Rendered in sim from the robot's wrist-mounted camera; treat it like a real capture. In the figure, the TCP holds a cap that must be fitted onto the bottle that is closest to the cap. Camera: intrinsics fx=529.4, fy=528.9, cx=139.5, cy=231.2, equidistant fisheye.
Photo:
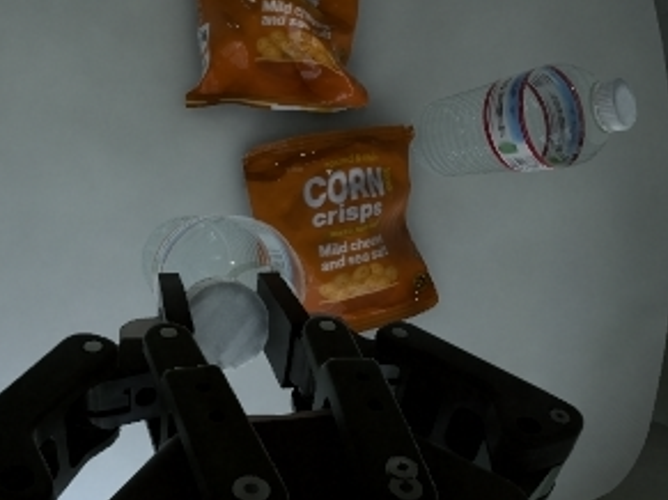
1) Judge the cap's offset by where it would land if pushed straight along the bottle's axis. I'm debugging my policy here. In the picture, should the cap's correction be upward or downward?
Upward
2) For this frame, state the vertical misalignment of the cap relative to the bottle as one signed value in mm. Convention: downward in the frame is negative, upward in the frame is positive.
-1.5 mm
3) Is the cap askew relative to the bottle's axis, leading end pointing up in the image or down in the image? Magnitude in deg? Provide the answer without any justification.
down, 1.1 deg
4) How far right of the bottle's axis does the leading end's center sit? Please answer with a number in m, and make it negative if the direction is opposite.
-0.0206
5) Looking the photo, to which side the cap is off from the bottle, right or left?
Left
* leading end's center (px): (217, 319)
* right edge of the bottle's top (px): (292, 299)
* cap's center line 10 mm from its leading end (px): (223, 324)
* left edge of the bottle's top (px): (217, 301)
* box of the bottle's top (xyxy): [218, 261, 292, 338]
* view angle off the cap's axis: 14.5 deg
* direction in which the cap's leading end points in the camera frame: [-0.03, -0.02, 1.00]
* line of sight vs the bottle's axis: 19.3 deg
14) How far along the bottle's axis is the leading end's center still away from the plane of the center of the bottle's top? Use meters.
Hard to tell from this far: roughly 0.0170 to 0.0380 m. A closer look would settle it.
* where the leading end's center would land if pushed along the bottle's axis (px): (203, 305)
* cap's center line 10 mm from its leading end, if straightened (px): (224, 325)
